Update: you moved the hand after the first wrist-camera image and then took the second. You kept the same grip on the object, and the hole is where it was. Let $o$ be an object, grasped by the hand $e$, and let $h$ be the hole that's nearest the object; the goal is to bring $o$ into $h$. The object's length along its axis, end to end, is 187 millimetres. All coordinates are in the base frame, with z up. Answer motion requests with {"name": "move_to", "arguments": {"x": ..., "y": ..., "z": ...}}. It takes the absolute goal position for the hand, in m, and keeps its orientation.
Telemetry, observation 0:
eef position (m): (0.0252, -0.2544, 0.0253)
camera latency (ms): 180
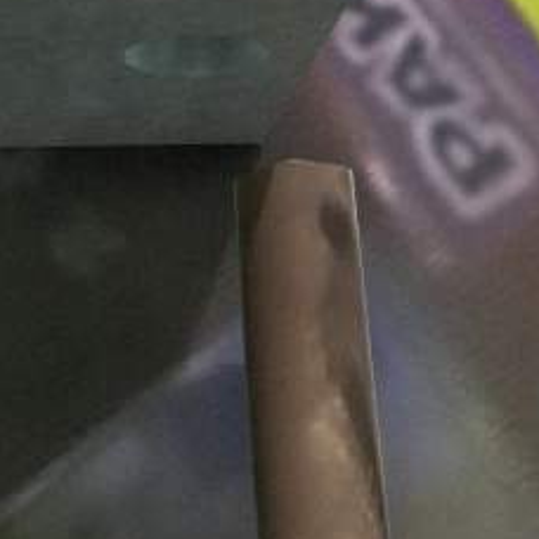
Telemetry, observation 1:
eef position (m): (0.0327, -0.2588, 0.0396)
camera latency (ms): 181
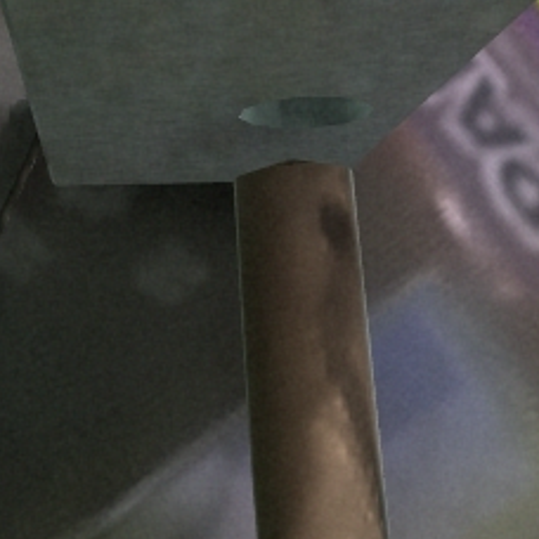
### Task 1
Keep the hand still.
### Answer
{"name": "move_to", "arguments": {"x": 0.0327, "y": -0.2588, "z": 0.0396}}
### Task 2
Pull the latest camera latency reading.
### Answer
181 ms
